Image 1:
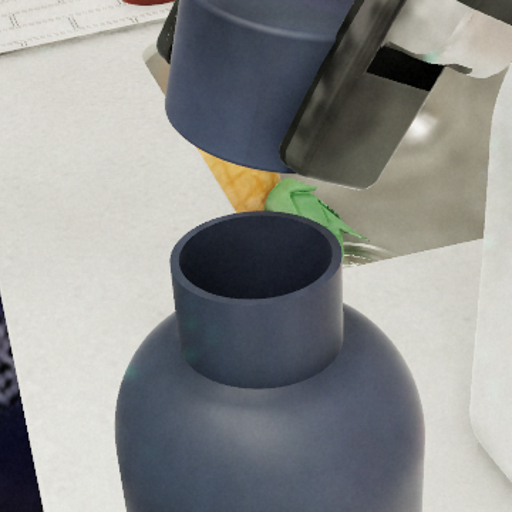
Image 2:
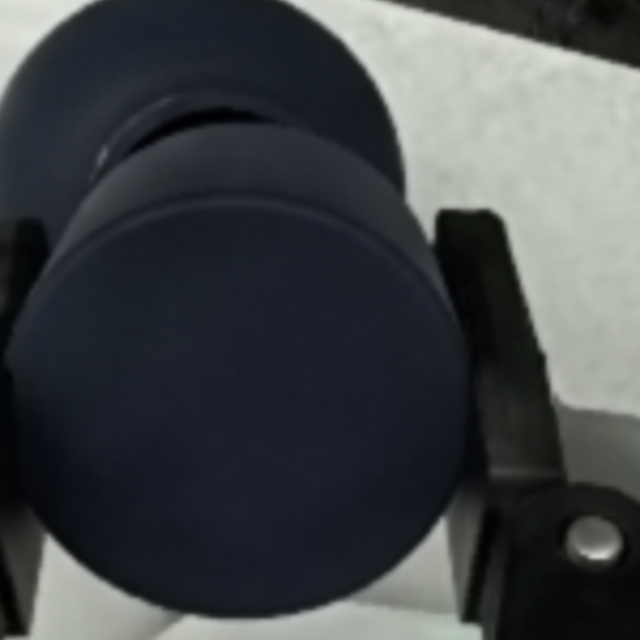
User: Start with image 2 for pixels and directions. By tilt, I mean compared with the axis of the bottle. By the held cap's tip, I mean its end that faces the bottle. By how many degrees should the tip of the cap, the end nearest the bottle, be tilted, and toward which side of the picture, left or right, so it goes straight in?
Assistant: 8° to the left

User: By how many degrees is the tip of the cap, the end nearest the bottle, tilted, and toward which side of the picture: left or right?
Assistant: 8° to the right

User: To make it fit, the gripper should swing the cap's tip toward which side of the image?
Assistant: Left

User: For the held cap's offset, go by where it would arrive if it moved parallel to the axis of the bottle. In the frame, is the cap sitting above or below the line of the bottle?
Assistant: Below

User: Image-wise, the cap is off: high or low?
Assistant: Low

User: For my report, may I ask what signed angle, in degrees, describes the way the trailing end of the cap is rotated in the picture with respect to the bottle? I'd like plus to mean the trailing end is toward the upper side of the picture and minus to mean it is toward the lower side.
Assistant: -10°
